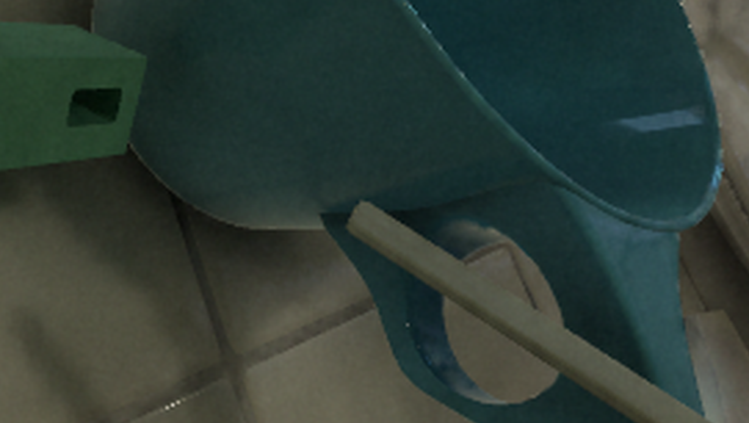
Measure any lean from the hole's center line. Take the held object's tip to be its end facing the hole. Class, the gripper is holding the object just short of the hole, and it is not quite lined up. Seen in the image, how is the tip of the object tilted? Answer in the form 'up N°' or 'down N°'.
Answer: up 7°
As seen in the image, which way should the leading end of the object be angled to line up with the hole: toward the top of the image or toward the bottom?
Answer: bottom
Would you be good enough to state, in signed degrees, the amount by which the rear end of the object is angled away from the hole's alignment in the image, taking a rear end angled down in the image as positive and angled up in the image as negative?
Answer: +7°
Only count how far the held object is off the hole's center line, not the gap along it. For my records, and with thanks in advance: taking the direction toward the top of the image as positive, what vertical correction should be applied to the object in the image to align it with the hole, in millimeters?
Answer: -2.9 mm
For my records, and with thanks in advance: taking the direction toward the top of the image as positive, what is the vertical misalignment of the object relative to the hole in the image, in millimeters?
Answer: +2.9 mm
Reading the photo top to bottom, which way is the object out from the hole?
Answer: Toward the top
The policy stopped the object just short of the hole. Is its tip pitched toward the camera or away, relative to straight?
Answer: Its tip is pitched toward the camera.
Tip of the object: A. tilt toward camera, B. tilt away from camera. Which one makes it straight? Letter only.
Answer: B
